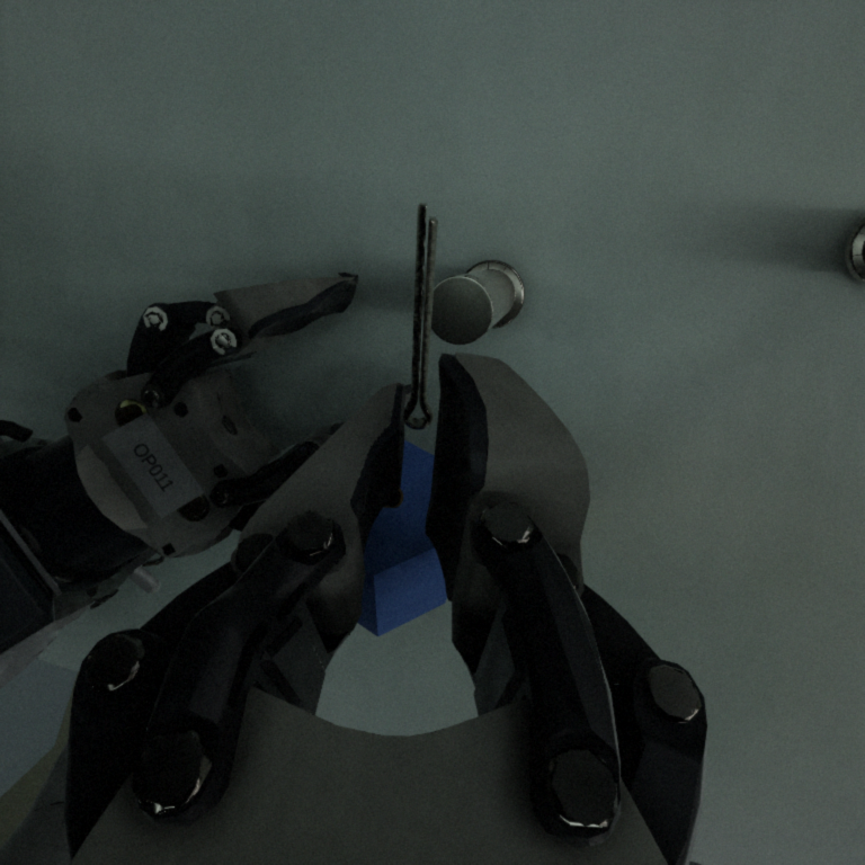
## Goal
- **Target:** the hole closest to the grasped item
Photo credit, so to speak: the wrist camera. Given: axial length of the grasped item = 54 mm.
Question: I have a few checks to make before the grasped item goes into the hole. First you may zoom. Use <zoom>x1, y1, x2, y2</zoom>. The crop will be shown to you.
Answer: <zoom>310, 310, 560, 560</zoom>
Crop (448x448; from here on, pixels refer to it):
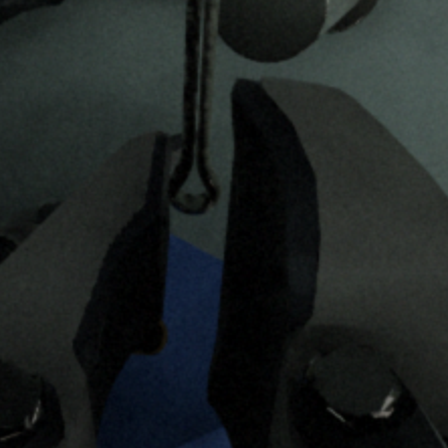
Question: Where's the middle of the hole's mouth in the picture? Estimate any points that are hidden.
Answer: (131, 334)
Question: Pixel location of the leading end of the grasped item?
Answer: (192, 212)
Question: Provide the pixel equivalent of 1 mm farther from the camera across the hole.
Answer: 5.0
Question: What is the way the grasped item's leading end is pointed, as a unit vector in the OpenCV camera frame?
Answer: [-0.06, 0.79, 0.60]
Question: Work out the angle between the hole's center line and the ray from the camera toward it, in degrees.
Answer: 33.3°
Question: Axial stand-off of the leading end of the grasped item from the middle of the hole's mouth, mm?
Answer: 31.9 mm
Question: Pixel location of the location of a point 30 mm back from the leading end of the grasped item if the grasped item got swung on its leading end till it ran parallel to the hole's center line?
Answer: (200, 46)
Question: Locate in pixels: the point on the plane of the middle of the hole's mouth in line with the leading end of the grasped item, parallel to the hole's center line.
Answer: (186, 335)
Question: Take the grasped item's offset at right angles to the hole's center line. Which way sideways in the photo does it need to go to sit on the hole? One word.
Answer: left
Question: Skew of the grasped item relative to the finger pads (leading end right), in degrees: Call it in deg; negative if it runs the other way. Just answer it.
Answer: -1.1
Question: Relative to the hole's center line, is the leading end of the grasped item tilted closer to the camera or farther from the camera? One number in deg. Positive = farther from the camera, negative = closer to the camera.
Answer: -12.3
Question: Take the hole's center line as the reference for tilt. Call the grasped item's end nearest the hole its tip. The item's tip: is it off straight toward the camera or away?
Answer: Toward, by 12.3°.
